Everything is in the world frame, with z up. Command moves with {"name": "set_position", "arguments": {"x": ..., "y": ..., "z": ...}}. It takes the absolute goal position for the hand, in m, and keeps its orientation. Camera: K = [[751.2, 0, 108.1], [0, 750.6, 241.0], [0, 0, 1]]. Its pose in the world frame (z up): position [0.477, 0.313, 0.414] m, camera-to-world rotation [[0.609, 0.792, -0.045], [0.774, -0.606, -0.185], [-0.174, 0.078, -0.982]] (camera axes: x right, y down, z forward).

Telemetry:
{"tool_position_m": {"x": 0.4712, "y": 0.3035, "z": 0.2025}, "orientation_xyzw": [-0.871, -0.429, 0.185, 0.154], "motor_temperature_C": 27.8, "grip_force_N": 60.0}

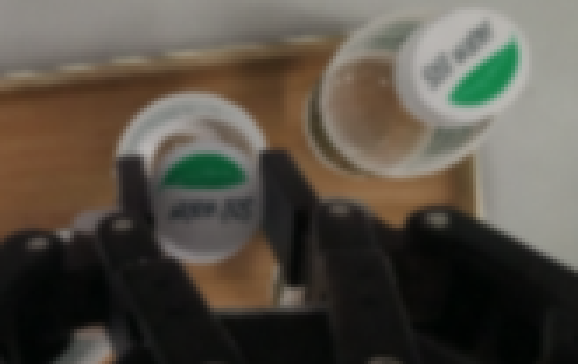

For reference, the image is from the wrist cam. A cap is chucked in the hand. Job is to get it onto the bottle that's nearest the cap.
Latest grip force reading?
60.0 N
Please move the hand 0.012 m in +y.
{"name": "set_position", "arguments": {"x": 0.4712, "y": 0.3155, "z": 0.2025}}
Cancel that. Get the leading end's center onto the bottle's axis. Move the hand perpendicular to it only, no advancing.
{"name": "set_position", "arguments": {"x": 0.4577, "y": 0.3042, "z": 0.2025}}
